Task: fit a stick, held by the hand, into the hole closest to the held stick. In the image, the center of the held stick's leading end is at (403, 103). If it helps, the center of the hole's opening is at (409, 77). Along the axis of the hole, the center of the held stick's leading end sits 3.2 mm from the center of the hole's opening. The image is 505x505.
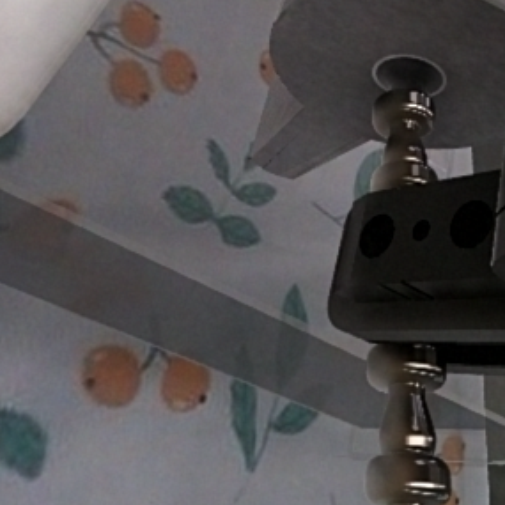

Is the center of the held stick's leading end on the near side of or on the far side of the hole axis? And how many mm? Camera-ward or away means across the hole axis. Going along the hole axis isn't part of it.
4 mm to the far side

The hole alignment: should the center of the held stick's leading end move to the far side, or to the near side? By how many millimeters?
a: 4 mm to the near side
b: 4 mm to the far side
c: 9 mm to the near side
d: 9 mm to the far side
a

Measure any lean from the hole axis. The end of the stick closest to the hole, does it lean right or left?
It leans left.

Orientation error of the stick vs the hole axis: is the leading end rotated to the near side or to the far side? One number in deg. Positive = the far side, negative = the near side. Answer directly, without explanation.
+5

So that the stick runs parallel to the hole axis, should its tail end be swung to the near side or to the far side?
Far side

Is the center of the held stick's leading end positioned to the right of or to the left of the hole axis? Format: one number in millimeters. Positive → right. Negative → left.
0
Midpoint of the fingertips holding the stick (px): (420, 282)
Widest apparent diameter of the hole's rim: 68 px
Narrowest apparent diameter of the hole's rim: 38 px
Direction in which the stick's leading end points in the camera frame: [0.04, -0.80, 0.60]
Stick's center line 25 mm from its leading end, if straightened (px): (383, 223)
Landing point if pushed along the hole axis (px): (406, 89)
